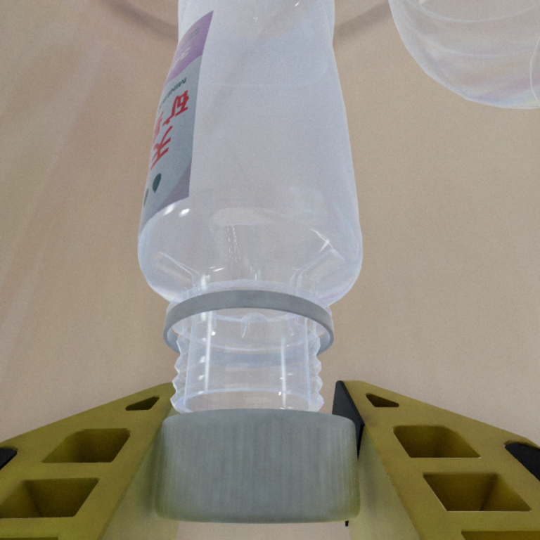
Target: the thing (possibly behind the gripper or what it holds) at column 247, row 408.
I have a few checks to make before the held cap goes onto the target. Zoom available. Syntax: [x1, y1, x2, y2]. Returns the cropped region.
[90, 240, 390, 540]
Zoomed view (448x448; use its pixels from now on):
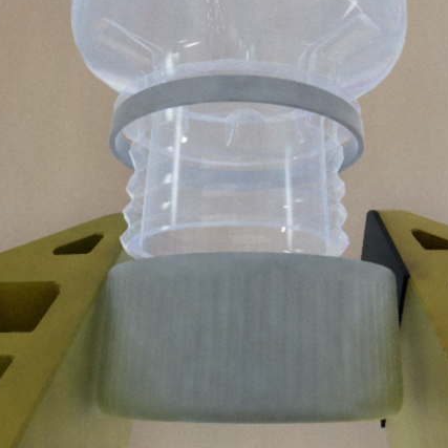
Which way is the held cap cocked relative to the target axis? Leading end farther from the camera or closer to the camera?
Closer
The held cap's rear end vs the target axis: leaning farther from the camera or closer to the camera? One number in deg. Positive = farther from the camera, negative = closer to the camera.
2.1
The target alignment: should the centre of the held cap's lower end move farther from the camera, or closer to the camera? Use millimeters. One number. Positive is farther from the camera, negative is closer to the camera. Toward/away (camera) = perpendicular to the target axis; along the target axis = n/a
0
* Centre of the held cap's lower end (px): (252, 276)
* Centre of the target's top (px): (235, 252)
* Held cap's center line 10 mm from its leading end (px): (250, 367)
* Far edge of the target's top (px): (235, 273)
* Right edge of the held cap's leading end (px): (392, 278)
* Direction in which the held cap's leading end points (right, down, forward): [0.01, -0.88, 0.47]
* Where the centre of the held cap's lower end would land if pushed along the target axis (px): (252, 252)
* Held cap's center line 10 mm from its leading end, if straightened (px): (251, 367)
